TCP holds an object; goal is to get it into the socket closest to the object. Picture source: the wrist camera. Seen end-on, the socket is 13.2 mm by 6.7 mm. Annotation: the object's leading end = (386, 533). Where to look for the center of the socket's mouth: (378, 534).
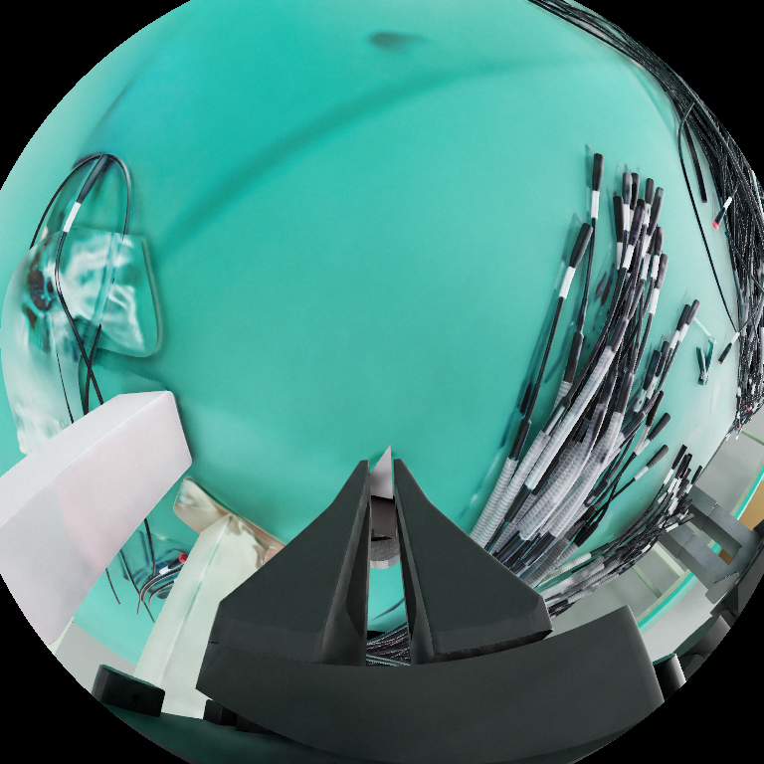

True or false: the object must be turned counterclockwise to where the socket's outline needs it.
True
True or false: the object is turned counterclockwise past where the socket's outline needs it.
False
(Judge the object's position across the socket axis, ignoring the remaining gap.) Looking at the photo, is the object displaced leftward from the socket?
No
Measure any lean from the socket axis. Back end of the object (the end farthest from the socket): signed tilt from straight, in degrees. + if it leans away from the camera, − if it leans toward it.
5°
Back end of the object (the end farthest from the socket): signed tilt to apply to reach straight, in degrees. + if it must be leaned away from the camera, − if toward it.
-5°
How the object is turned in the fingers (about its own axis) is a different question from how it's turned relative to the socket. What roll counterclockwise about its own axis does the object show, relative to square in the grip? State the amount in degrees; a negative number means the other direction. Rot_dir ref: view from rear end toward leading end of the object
-17
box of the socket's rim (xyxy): [363, 526, 393, 542]
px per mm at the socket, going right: 2.1
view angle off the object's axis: 25°
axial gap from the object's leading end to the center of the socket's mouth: 1 mm
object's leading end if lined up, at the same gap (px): (378, 533)
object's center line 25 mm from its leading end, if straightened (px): (384, 511)
